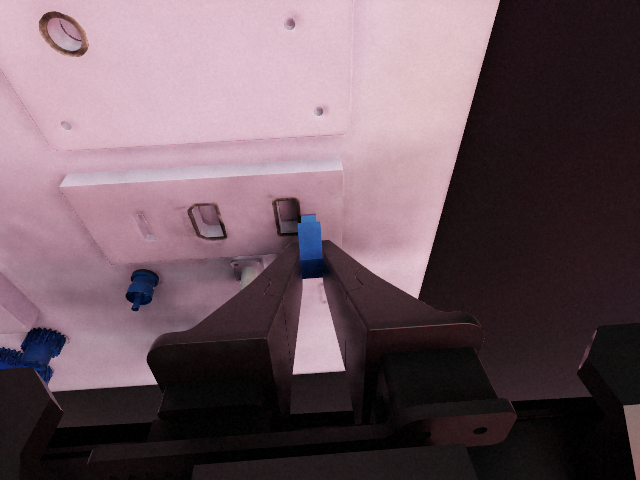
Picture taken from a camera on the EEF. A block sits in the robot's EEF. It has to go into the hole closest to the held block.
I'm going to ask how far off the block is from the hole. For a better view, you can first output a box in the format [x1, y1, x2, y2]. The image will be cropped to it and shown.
[250, 160, 390, 300]
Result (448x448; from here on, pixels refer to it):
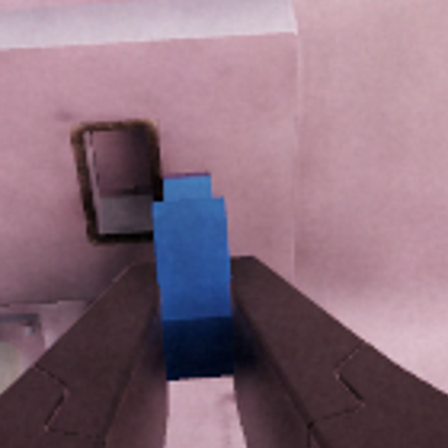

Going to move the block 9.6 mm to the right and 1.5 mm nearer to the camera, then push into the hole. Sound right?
Not yet. That move goes the wrong way. Swing the block's tail end 11.0° further from the camera, pivoting on its leading end. Shift the block 9.6 mm to the left and 1.5 mm nearer to the camera. Then push it straight in.

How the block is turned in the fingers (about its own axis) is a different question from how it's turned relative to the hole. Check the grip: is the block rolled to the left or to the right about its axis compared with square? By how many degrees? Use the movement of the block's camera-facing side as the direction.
0.7° left

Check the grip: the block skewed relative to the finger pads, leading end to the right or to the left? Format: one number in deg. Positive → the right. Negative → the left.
0.0
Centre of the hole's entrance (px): (121, 185)
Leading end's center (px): (190, 228)
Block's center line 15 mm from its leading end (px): (195, 292)
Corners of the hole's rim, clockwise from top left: (82, 132), (146, 128), (157, 234), (98, 238)
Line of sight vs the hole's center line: 42.9°
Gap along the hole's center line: 7.6 mm
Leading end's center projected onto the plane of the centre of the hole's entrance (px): (188, 191)
